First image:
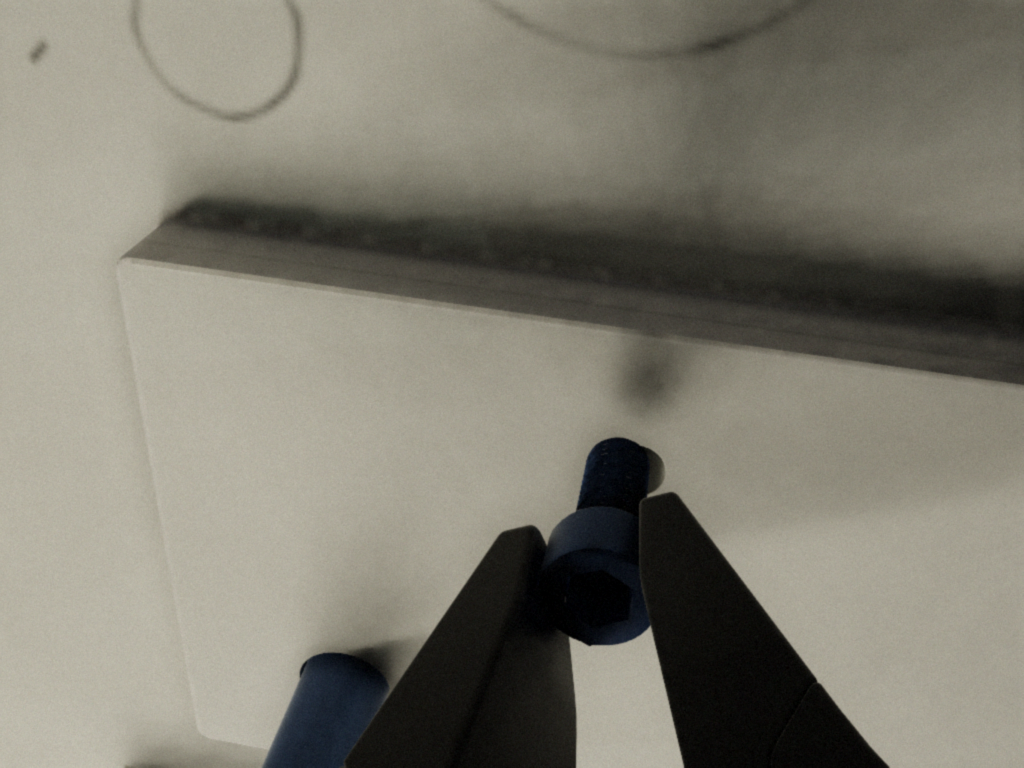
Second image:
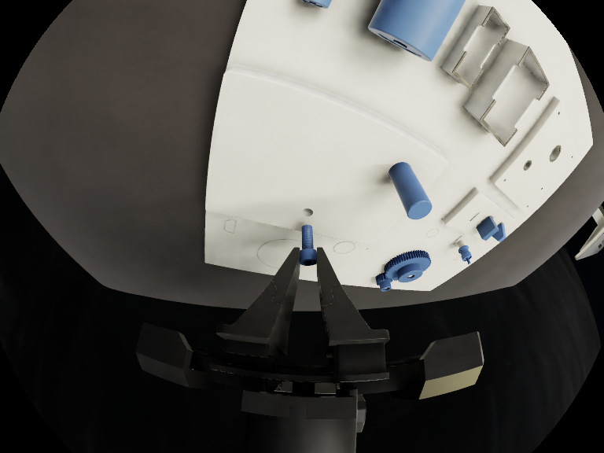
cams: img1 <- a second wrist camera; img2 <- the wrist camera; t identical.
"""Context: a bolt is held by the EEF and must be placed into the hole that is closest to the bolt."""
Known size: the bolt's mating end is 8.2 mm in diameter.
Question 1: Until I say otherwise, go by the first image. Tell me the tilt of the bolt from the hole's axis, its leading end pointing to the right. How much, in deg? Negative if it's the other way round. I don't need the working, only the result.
2
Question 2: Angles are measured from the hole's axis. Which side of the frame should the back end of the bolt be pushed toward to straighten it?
Right
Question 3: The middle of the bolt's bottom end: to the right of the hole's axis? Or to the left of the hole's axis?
Left
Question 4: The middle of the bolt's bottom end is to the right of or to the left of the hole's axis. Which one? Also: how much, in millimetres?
2.1 mm left
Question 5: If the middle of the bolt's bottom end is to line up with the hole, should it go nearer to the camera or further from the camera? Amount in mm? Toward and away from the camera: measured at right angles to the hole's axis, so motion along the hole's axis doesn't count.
7.3 mm further
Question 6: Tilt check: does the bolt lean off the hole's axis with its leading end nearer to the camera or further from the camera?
Further
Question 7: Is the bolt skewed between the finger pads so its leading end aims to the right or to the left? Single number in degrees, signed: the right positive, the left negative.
4
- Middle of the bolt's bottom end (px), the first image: (618, 462)
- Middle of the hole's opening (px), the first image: (633, 471)
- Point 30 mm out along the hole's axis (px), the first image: (622, 630)
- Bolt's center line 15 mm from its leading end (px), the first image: (608, 526)
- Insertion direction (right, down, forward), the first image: [0.15, -0.53, 0.83]
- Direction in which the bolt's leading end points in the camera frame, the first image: [0.18, -0.42, 0.89]
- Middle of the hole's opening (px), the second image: (306, 212)
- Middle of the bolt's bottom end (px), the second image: (307, 227)
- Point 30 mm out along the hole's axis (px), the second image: (308, 246)
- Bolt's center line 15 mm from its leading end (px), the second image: (307, 245)
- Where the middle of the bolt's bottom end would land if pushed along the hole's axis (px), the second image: (306, 219)
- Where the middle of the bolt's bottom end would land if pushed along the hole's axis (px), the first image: (621, 428)
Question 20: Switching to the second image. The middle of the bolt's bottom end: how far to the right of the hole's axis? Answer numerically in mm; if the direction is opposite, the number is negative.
-0.4
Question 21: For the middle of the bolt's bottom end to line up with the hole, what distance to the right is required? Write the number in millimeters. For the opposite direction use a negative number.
0.4
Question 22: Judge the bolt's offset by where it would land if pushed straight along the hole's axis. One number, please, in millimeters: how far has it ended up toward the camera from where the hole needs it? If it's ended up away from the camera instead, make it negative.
-7.6 mm
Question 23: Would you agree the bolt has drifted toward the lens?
No
